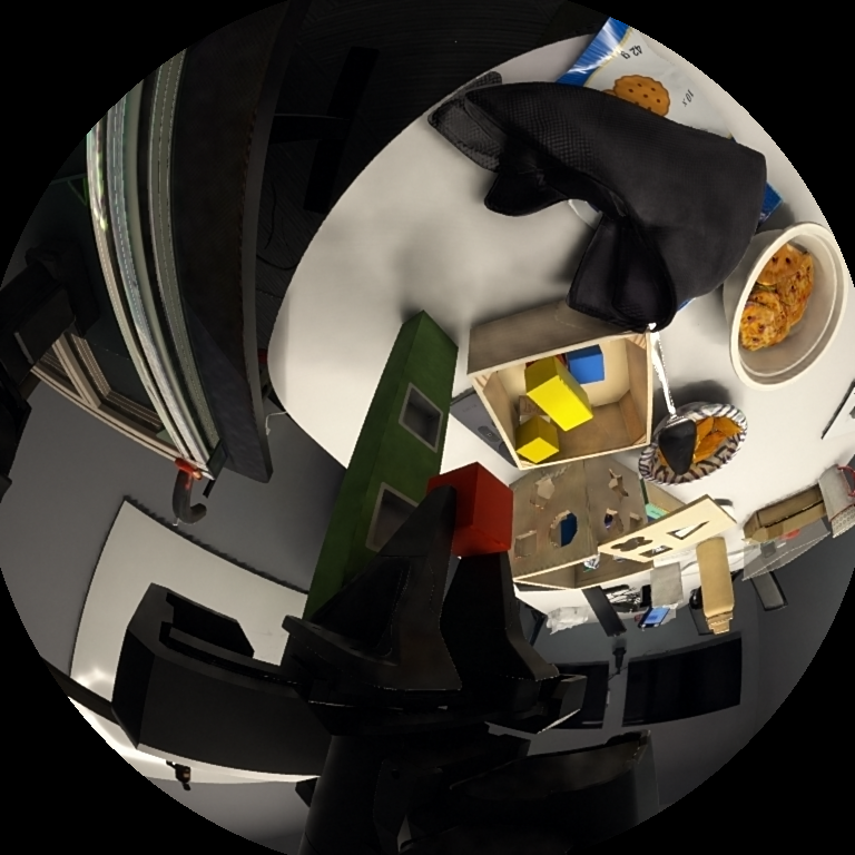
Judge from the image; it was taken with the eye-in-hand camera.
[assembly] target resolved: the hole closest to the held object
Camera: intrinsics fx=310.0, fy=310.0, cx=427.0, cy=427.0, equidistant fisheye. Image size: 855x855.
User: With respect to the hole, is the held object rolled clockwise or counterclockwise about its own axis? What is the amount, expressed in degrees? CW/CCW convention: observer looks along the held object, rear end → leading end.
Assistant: clockwise, 2 deg
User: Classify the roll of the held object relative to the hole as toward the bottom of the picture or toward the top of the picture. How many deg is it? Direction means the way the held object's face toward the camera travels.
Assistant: up, 2 deg
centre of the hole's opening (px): [399, 526]
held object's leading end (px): [444, 518]
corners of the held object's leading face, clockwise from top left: [428, 477], [467, 504], [459, 558], [415, 536]
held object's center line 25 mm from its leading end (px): [491, 507]
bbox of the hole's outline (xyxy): [370, 487, 423, 562]
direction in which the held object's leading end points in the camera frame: [-0.71, 0.35, 0.61]
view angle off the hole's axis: 44 deg
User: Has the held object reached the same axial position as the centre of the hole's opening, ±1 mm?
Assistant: no
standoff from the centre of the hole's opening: 27.3 mm
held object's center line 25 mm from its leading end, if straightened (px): [492, 509]
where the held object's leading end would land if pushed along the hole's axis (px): [401, 526]
